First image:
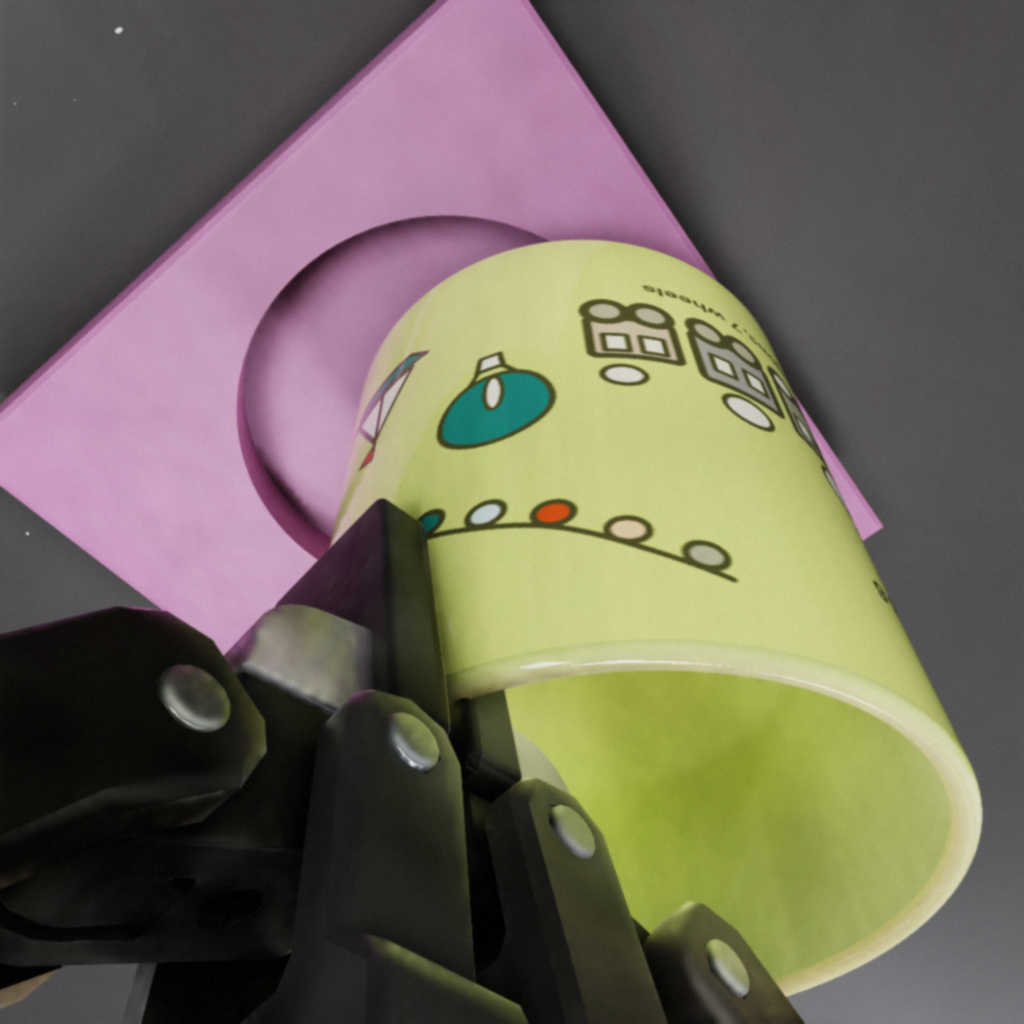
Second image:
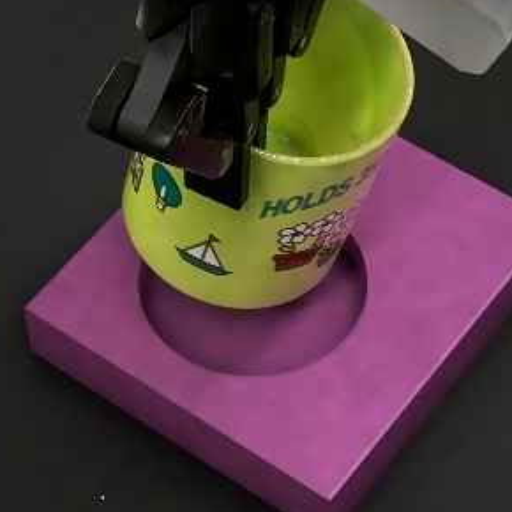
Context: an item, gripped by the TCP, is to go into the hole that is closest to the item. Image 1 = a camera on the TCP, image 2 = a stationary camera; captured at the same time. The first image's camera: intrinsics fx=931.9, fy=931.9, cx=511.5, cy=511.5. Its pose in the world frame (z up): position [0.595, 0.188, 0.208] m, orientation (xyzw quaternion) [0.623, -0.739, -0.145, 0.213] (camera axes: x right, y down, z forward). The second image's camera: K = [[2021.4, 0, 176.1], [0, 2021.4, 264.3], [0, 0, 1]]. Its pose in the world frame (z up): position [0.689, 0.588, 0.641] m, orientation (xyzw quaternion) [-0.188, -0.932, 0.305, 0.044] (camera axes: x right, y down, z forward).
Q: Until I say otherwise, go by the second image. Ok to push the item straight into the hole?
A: No. Tilt the item's back end 12° left and 4° away from the camera, pivoting on its leading end. Shift the item 7 mm right and 23 mm toward the camera. Then slide it straight in.
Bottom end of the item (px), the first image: (569, 434)
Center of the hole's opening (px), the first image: (448, 426)
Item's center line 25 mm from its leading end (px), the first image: (578, 514)
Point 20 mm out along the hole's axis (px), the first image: (456, 468)
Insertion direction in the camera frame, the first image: [-0.13, -0.48, 0.87]
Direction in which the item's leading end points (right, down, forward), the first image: [-0.02, -0.64, 0.77]
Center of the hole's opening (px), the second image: (252, 279)
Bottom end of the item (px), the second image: (232, 214)
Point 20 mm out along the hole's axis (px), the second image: (252, 247)
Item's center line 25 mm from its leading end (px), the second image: (246, 177)
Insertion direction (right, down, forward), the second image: [0.03, 0.59, 0.81]
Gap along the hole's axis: 10 mm
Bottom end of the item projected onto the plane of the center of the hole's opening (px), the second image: (232, 231)
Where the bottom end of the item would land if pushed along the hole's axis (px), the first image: (560, 414)

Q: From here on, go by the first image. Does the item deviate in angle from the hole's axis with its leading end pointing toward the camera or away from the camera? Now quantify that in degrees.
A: 9° toward

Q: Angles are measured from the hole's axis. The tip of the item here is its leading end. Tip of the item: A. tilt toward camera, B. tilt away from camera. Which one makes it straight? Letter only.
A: B
